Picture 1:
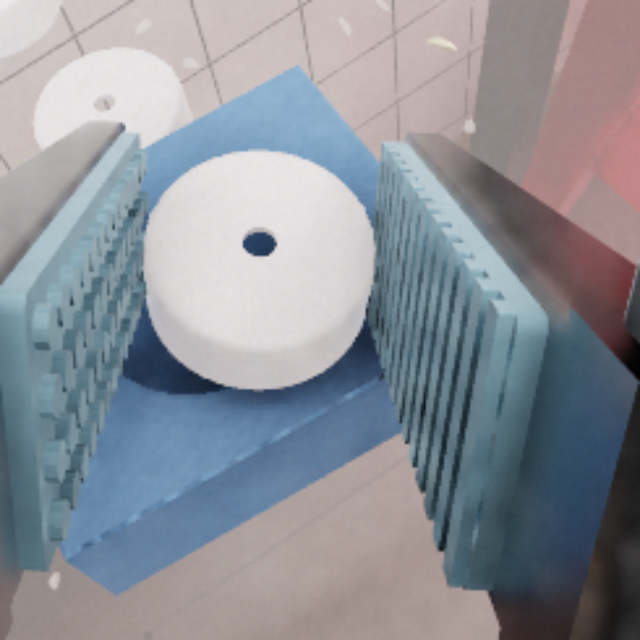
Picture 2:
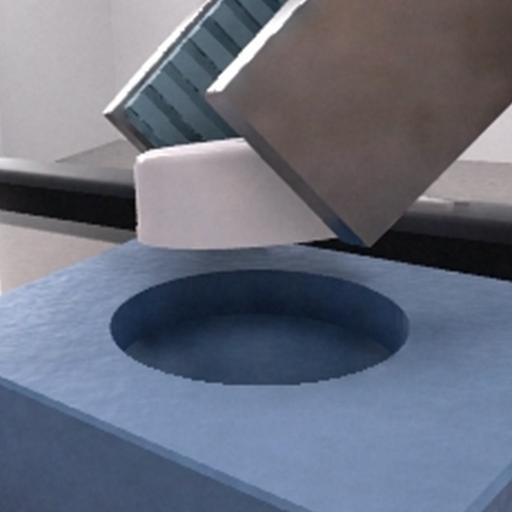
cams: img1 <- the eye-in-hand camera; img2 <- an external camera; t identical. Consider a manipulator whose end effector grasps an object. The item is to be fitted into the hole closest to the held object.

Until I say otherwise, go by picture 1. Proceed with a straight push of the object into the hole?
Not yet. Tilt the object's top 9° left and 5° away from the camera, pivoting on its leading end. Shift the object 8.0 mm left and 8.3 mm away from the camera. Then guide it straight in.
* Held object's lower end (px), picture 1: [257, 287]
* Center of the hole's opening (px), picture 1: [198, 288]
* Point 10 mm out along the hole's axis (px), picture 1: [183, 251]
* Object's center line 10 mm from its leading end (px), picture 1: [259, 248]
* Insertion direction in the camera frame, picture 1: [0.17, 0.41, 0.90]
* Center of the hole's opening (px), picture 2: [252, 318]
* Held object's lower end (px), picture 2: [254, 229]
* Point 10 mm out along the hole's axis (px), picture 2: [251, 241]
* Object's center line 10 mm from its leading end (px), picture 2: [250, 152]
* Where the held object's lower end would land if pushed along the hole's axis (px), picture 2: [254, 284]
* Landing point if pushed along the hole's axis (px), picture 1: [265, 315]
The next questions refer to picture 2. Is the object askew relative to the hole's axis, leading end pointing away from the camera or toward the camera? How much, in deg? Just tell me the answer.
Toward, 10°
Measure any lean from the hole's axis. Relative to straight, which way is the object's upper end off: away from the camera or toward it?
Its upper end is off away from the camera.
